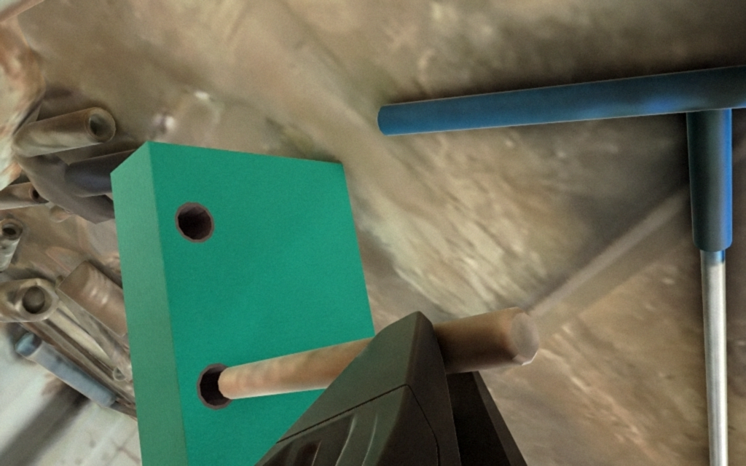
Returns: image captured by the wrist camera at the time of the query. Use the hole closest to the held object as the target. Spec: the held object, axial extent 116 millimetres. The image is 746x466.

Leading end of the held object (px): (231, 382)
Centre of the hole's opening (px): (217, 386)
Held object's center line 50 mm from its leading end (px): (316, 368)
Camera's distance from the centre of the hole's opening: 22.0 cm
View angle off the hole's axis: 29.5 degrees
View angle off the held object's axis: 25.0 degrees
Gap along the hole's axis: 22.8 mm
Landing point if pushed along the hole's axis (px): (196, 389)
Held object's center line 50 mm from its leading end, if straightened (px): (331, 364)
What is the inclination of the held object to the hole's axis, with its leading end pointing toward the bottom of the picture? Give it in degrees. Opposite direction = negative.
-0.4
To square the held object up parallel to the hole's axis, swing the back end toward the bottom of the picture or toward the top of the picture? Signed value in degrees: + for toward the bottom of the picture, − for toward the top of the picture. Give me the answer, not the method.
-0.4
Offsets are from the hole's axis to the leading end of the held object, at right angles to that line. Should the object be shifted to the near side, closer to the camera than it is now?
No
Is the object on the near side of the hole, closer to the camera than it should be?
Yes
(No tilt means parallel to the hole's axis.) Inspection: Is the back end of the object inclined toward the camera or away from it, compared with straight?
The back end is inclined 5.8° toward the camera.
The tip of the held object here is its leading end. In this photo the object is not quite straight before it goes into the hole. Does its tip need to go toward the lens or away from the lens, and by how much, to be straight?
Toward the lens, 5.8°
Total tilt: 5.8 degrees
